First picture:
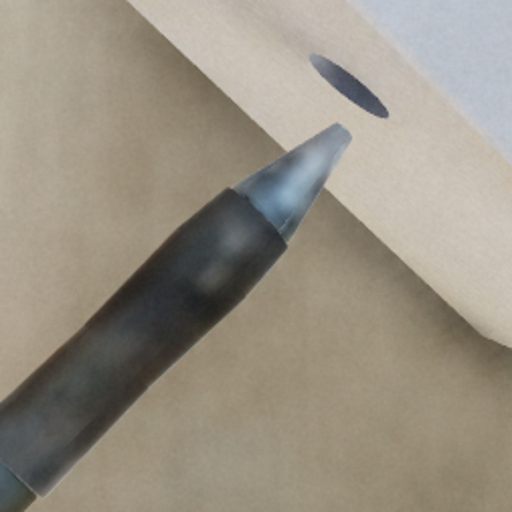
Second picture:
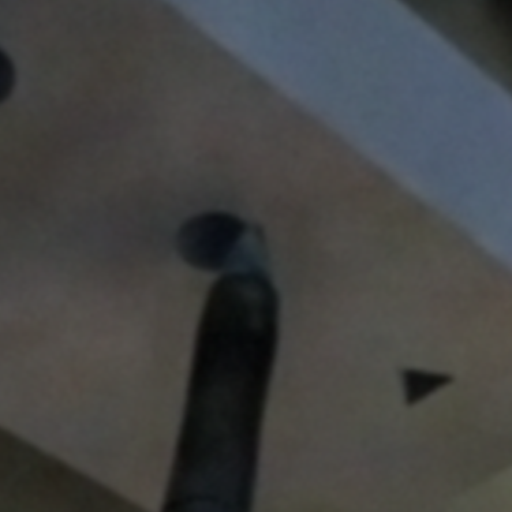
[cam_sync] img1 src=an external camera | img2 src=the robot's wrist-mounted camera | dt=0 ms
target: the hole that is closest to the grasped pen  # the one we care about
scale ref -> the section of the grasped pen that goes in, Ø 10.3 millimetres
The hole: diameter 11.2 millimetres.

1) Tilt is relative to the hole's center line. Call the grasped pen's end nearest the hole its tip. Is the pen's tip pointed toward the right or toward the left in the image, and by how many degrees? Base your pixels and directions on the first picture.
Toward the right, 6°
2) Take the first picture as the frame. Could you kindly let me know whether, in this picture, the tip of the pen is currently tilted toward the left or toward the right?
The tip is tilted toward the right.
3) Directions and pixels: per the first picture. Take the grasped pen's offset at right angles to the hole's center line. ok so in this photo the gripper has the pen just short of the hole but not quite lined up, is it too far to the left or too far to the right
too far to the right
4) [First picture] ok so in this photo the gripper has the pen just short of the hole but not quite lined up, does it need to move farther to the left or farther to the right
farther to the left
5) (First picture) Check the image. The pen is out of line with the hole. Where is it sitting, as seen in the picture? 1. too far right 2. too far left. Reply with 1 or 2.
1
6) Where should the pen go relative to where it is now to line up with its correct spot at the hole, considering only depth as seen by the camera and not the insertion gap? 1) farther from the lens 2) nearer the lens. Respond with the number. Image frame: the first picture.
1
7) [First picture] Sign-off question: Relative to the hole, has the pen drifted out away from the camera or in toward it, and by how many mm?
In toward the camera, 9.7 mm
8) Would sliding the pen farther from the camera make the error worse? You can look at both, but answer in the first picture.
No
